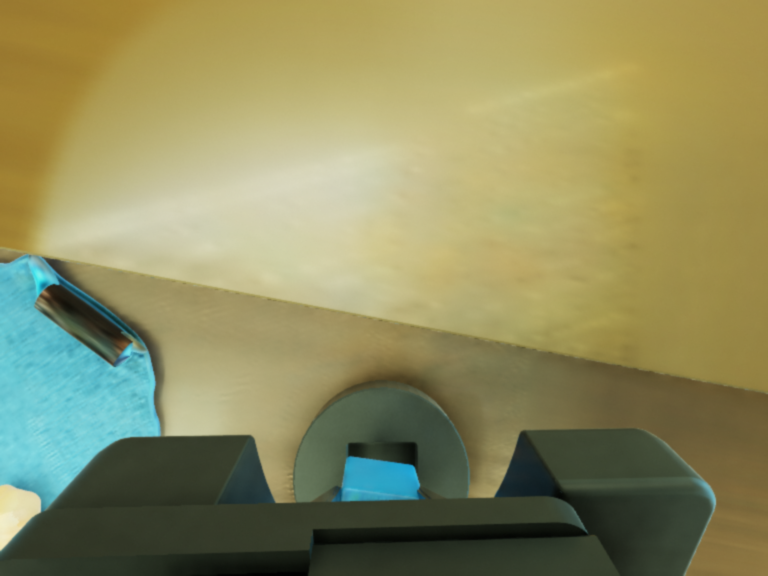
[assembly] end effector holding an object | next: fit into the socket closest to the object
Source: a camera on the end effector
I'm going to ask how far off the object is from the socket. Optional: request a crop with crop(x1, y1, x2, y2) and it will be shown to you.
crop(310, 410, 460, 560)
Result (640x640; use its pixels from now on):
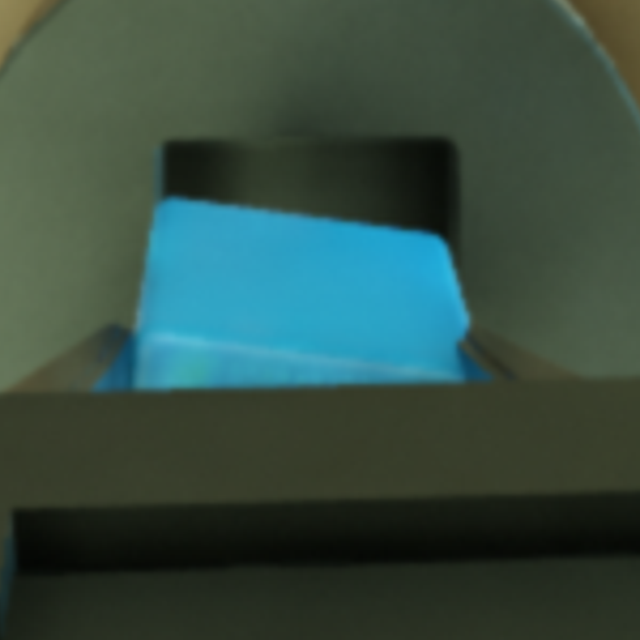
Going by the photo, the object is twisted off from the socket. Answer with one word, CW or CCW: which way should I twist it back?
CCW
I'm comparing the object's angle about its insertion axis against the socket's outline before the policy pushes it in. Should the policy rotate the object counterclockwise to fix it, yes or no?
Yes.
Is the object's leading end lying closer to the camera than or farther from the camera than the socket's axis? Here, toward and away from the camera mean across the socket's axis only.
Closer
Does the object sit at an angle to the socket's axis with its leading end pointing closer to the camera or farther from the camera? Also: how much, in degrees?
0.2° farther
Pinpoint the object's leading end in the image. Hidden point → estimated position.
[282, 356]
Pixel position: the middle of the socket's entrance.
[306, 289]
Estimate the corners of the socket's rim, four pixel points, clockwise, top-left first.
[154, 139], [459, 137], [460, 441], [151, 444]
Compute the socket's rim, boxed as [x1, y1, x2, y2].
[151, 137, 460, 444]
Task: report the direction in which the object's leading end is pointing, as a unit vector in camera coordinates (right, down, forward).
[-0.04, 0.07, 1.00]
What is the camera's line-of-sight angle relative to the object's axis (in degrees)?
25.8
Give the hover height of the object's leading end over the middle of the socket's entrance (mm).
18
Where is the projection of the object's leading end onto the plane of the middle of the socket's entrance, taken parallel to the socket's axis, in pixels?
[282, 276]
